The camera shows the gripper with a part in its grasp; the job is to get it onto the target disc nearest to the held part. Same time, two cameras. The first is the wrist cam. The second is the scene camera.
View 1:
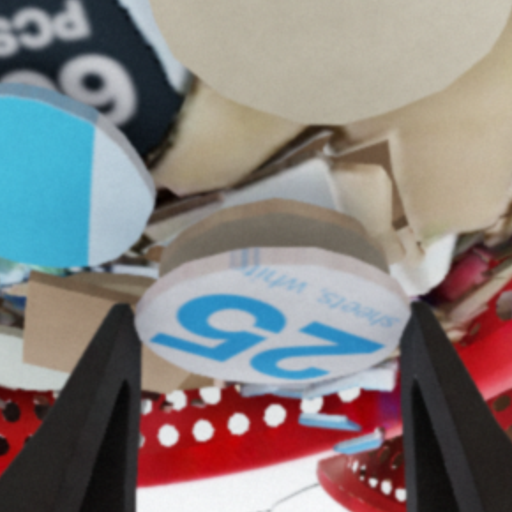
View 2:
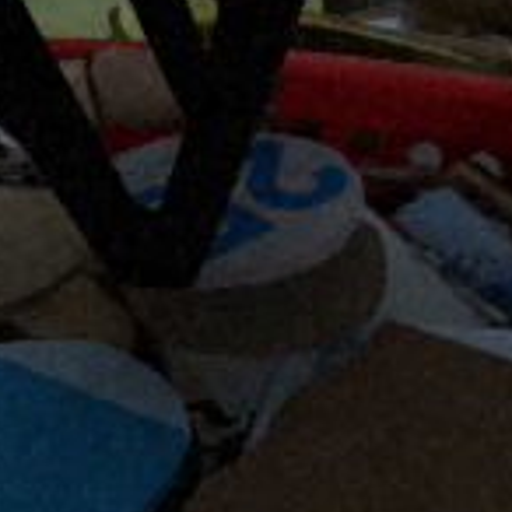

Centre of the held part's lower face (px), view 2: [219, 207]

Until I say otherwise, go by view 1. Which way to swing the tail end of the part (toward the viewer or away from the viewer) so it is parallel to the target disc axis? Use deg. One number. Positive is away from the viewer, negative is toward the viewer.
-1
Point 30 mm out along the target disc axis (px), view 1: [274, 408]

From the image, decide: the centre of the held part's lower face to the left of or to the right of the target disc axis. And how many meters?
0.0003 m left
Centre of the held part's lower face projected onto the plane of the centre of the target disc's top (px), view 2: [222, 259]
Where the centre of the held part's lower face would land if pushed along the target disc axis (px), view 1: [272, 273]
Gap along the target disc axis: 0.0126 m
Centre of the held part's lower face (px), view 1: [272, 322]
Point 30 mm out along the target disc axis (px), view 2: [249, 129]
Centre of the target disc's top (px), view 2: [254, 260]
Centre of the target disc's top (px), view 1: [273, 288]

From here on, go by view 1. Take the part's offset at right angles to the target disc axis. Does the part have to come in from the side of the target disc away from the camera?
No

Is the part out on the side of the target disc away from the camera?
No
